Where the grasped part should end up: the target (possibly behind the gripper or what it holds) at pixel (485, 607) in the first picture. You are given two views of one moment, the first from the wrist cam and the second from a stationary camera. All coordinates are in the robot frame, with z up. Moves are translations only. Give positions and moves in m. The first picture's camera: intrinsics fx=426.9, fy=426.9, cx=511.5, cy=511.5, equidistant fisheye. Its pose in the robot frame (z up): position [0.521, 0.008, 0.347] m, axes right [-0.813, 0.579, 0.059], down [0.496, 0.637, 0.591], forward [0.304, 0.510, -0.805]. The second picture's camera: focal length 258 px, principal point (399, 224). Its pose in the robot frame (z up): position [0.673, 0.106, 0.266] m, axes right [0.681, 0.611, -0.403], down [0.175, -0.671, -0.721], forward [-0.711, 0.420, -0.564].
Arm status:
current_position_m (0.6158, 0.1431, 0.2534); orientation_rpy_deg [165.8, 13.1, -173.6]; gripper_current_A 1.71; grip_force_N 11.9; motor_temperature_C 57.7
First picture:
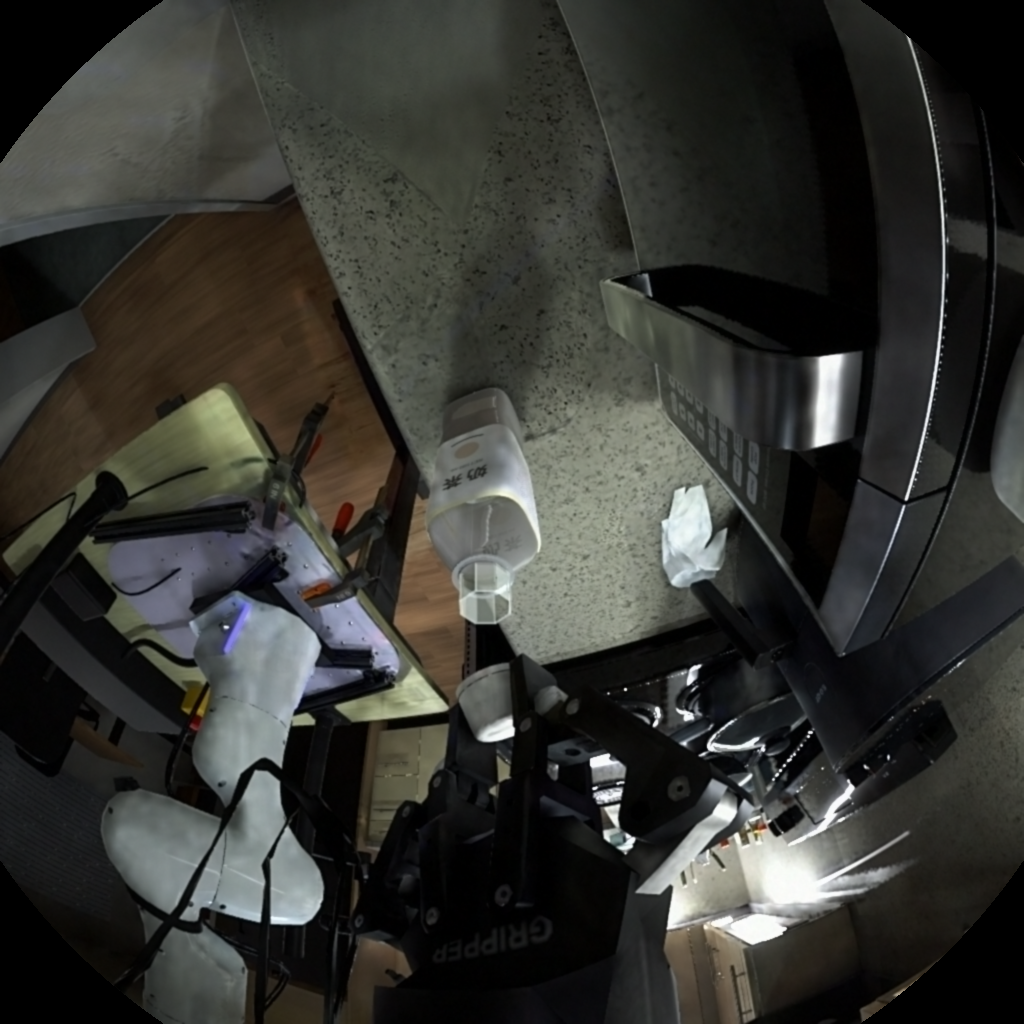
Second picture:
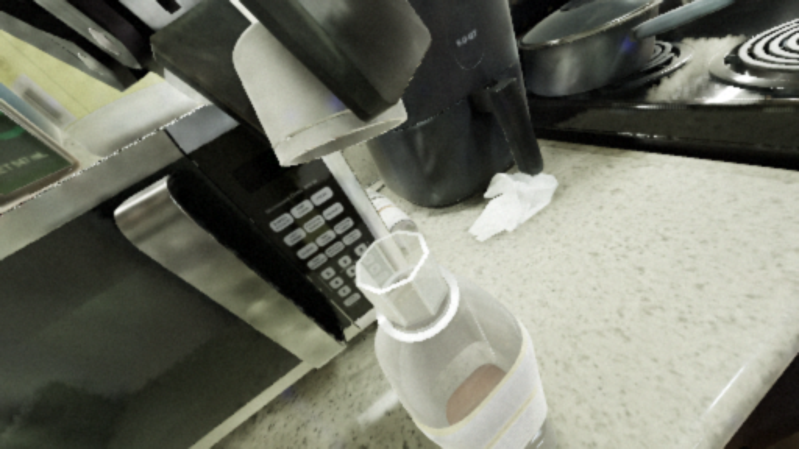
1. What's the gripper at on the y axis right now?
0.1431 m

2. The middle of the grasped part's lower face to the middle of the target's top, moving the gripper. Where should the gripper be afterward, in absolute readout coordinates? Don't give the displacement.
(0.6128, 0.1374, 0.2163)

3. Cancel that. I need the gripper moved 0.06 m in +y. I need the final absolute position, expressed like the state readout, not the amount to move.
(0.6158, 0.2031, 0.2534)

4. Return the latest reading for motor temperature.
57.7 C
